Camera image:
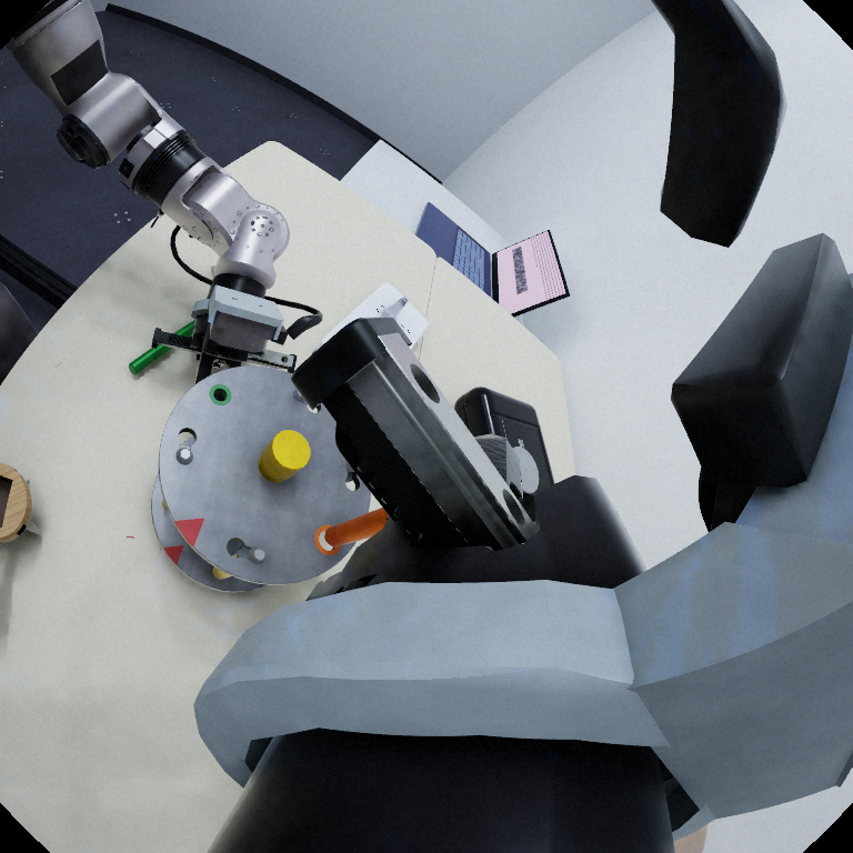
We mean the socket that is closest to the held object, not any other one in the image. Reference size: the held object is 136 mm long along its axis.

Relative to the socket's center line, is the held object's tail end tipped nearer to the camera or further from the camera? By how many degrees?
1 deg nearer

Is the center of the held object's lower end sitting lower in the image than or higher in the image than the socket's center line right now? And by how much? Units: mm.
1 mm higher

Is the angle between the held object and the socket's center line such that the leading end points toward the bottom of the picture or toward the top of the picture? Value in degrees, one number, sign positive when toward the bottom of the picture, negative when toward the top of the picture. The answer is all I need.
-2

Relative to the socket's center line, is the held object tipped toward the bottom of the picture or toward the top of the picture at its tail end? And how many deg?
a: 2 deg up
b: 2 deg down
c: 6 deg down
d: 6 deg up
b
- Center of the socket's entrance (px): (328, 540)
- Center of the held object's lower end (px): (331, 537)
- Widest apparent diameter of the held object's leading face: 17 px
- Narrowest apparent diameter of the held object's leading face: 15 px
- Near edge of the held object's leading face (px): (324, 540)
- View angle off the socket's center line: 29 deg
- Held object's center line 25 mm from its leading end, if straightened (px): (352, 529)
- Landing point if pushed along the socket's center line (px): (328, 538)
